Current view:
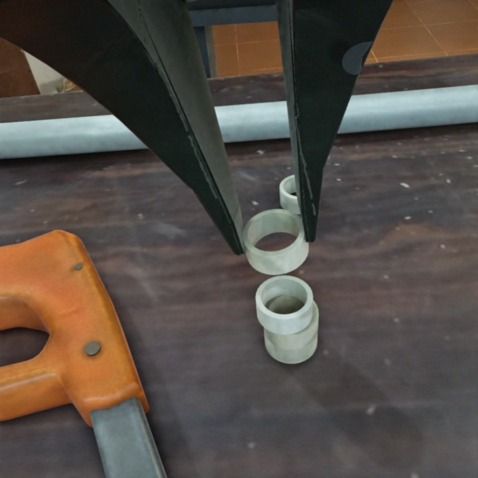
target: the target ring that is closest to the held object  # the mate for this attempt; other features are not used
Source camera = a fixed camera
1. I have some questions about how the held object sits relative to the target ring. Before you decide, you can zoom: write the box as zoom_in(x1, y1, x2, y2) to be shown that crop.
zoom_in(210, 200, 370, 360)
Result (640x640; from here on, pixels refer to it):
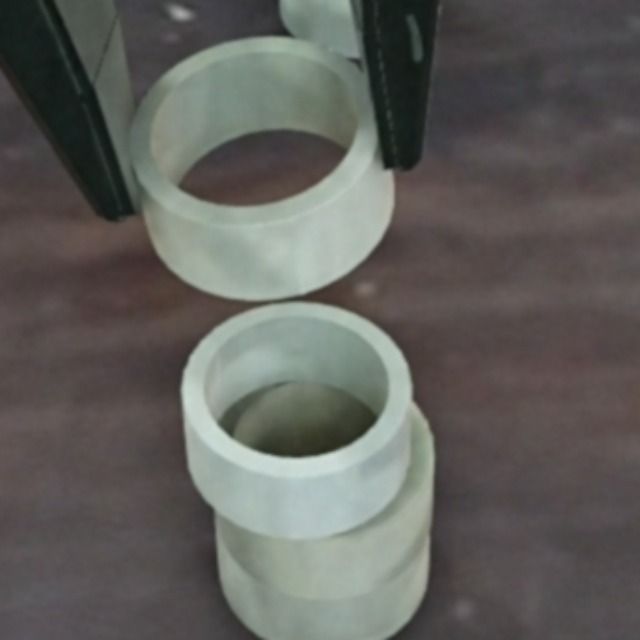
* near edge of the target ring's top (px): (300, 477)
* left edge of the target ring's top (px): (180, 388)
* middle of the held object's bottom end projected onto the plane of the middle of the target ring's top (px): (277, 376)
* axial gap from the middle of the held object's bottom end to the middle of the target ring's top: 23 mm

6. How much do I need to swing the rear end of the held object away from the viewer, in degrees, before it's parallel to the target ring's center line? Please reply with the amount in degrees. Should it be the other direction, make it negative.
5

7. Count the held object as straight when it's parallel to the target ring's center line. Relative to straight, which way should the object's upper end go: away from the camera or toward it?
Its upper end should go away from the camera.

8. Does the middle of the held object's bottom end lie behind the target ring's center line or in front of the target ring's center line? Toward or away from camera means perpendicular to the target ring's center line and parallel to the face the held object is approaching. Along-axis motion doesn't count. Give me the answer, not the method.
behind

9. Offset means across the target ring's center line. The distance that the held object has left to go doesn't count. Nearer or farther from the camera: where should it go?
nearer
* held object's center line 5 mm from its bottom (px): (261, 165)
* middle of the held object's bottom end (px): (269, 203)
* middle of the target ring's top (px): (295, 385)
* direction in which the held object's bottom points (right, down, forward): [0.19, 0.66, 0.73]

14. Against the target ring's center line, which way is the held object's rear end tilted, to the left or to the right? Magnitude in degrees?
left, 6°

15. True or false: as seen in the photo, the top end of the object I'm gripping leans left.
True
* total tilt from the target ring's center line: 8°
